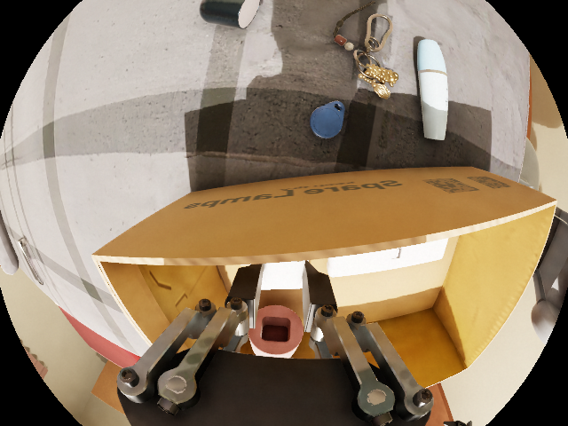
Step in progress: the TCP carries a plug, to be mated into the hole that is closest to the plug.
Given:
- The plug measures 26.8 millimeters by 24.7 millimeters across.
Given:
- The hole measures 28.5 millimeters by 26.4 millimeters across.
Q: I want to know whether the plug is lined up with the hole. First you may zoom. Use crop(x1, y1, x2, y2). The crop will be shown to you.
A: crop(210, 240, 350, 380)
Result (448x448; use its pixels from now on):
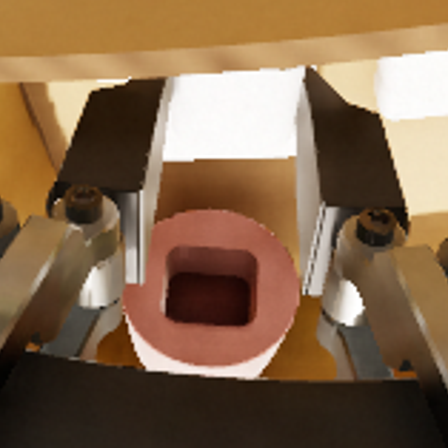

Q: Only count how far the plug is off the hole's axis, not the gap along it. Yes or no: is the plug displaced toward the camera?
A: No

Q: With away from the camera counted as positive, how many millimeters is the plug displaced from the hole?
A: 20 mm

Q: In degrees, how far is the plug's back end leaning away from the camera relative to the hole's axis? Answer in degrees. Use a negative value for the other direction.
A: 6

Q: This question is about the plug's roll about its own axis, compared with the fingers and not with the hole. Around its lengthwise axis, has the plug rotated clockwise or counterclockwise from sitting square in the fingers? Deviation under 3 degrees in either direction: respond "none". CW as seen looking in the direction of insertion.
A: none

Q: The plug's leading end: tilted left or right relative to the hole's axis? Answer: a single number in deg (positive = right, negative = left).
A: 1
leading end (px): [232, 110]
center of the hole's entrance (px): [210, 285]
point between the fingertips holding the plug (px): [236, 64]
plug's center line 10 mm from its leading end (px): [235, 82]
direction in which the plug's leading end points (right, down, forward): [-0.07, 0.84, 0.54]
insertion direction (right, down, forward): [-0.08, 0.78, 0.62]

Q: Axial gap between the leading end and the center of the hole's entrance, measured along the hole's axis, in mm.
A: Unclear from this far: about 57 to 79 mm. A closer look would help.
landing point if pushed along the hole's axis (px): [217, 229]
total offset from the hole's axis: 20 mm
